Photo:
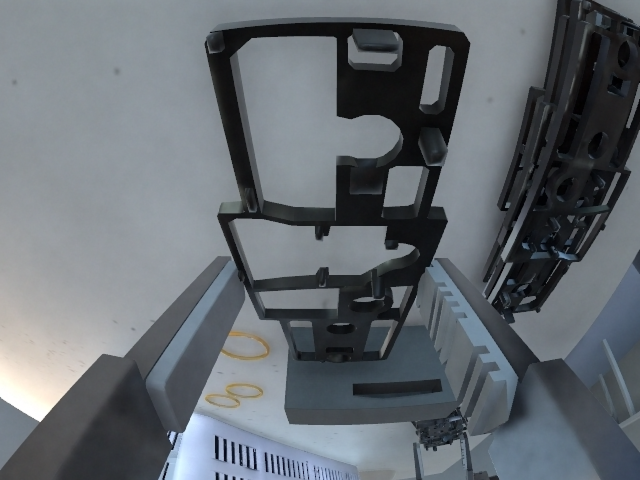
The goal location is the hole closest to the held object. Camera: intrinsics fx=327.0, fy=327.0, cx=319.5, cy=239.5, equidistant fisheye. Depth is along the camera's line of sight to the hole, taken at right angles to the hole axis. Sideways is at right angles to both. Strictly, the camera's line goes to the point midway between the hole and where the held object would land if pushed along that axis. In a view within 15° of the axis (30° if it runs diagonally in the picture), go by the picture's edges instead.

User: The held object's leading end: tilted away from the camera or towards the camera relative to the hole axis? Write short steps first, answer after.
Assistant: If it were straight, the held object would be seen about 27° from end-on
It's seen about 17° from end-on
Its tail end leans 27 - 17 = 10° towards the camera, so its leading end points away from the camera
Answer: away
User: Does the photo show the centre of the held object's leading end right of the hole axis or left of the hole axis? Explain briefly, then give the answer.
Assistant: Leading end at (340, 359), hole at (398, 389)
Gap along the axis ≈ 17.5 mm
Pushed straight in, it lands at (338, 375)
Its miss has a component of 61.9 px left
Scale that way ≈ 2.16 px/mm
Offset = 61.9 / 2.16 = 28.7 mm
Answer: left
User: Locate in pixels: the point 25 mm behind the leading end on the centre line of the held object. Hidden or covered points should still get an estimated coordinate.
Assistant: (341, 337)
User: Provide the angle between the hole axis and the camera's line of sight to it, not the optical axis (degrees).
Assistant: 24
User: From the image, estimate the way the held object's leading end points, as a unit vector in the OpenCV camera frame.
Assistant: [0.03, 0.62, 0.78]
